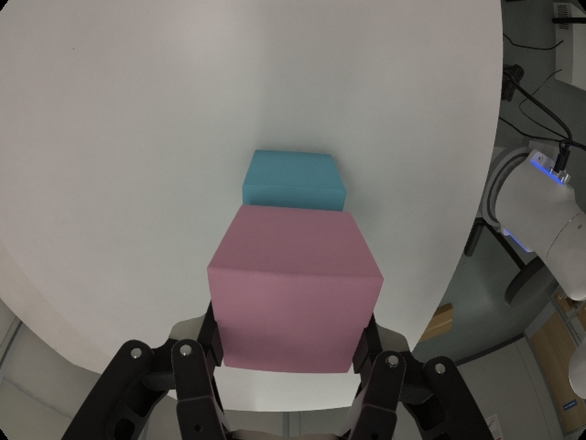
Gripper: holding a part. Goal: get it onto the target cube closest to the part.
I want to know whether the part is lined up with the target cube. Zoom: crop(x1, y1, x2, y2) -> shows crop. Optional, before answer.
crop(170, 70, 480, 380)
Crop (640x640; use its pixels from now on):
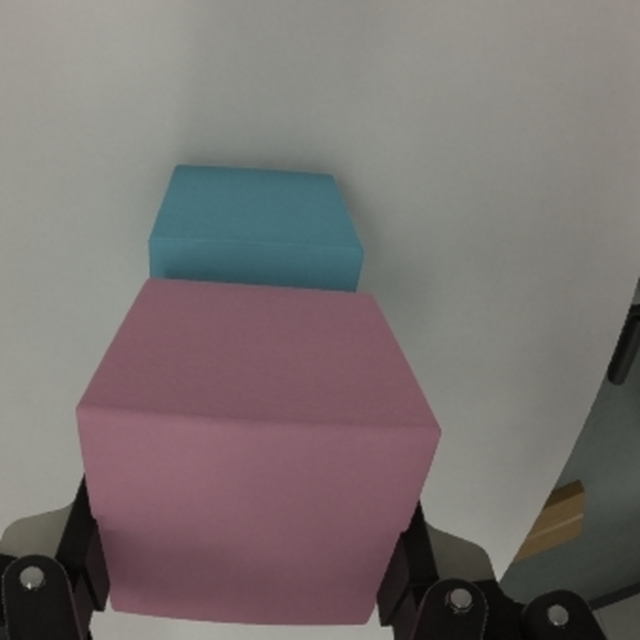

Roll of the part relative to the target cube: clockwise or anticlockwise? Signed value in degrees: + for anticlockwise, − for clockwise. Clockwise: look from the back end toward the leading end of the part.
0

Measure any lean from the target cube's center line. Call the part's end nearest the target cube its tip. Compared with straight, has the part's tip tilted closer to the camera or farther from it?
Farther from the camera.

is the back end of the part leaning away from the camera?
no

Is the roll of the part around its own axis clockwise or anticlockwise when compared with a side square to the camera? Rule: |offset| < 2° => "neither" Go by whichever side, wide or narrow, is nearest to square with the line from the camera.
Clockwise

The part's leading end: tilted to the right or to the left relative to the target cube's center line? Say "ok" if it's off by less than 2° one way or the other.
ok

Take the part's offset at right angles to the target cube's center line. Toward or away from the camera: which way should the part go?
Toward the camera

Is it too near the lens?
No

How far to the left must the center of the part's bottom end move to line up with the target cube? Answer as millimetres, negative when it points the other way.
+0.5
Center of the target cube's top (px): [250, 331]
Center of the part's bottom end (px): [252, 382]
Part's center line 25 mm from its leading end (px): [251, 436]
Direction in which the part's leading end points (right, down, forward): [0.01, -0.41, 0.91]
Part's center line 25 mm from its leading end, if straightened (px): [253, 450]
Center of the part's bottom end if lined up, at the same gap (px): [250, 365]
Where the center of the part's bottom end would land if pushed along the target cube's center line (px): [252, 347]
